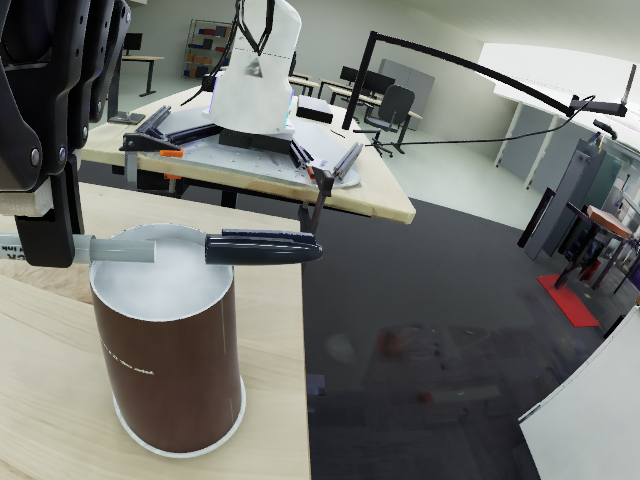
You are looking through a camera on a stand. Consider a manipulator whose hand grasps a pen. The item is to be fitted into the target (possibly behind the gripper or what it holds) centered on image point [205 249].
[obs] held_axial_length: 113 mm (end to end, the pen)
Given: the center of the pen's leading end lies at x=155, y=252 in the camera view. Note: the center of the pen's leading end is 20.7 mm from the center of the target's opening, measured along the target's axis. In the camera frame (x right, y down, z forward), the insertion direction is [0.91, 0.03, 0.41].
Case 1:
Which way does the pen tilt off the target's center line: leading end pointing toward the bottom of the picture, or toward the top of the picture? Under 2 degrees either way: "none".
none
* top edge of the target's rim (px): x=205, y=236
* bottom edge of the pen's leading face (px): x=155, y=263
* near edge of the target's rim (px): x=206, y=249
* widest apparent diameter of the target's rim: 26 px
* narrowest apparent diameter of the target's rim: 1 px
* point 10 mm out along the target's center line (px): x=180, y=248
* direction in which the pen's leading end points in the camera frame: [0.90, 0.03, 0.43]
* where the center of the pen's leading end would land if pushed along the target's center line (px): x=205, y=253
